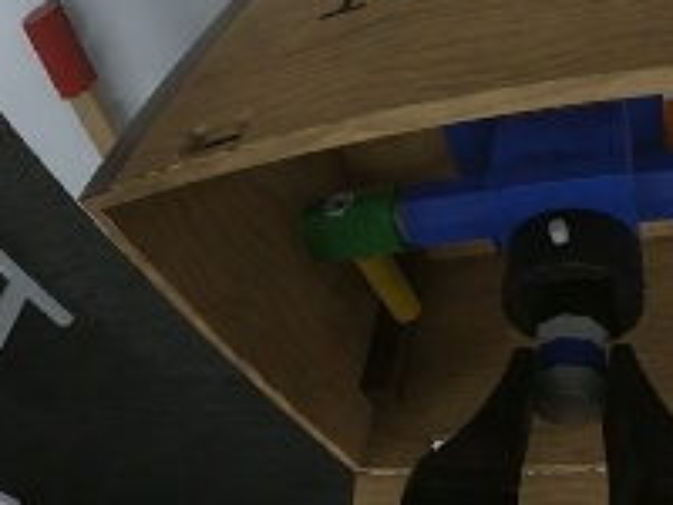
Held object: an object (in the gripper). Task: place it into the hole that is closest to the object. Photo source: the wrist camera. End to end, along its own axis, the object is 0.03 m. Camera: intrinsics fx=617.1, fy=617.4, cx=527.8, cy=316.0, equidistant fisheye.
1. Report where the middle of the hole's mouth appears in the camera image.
(572, 310)

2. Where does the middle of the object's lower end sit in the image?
(571, 331)

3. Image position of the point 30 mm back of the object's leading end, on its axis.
(568, 413)

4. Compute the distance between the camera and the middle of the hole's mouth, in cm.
19.3 cm

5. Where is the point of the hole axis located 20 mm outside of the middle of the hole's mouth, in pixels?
(571, 365)

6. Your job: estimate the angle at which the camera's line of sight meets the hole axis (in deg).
54°

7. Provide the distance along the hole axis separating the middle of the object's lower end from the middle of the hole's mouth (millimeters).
0.7 mm

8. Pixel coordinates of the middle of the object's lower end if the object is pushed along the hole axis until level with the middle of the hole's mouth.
(571, 329)

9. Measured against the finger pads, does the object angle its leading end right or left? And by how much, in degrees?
0°

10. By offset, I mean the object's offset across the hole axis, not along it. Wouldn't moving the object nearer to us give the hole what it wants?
Yes
